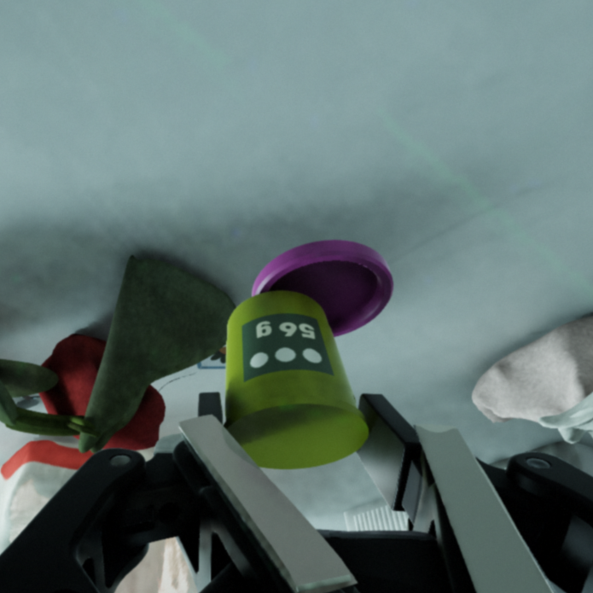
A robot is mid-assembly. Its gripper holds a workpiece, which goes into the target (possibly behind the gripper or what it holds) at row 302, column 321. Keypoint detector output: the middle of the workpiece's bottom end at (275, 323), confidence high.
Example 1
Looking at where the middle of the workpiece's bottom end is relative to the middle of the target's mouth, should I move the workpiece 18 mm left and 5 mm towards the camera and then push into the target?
Not yet. That move goes the wrong way. Swing the workpiece's tail end 3° away from the camera, pivoting on its leading end. Move the workpiece 18 mm right and 5 mm towards the camera. Then push it straight in.
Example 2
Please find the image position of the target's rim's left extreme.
(263, 311)
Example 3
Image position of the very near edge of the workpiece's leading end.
(269, 290)
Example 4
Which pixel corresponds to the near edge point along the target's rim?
(319, 262)
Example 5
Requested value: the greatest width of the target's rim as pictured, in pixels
120 px
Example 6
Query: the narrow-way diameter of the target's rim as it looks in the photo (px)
71 px
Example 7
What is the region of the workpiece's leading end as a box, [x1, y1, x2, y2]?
[227, 289, 325, 352]
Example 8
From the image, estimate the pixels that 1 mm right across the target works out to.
2.8
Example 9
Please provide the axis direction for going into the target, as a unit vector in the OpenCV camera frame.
[0.00, -0.86, 0.52]
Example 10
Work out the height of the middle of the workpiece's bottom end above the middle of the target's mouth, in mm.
2 mm
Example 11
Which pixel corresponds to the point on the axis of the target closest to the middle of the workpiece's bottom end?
(322, 307)
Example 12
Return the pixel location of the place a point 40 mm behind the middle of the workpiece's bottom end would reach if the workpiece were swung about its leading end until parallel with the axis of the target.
(285, 418)
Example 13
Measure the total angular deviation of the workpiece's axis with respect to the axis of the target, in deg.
3°
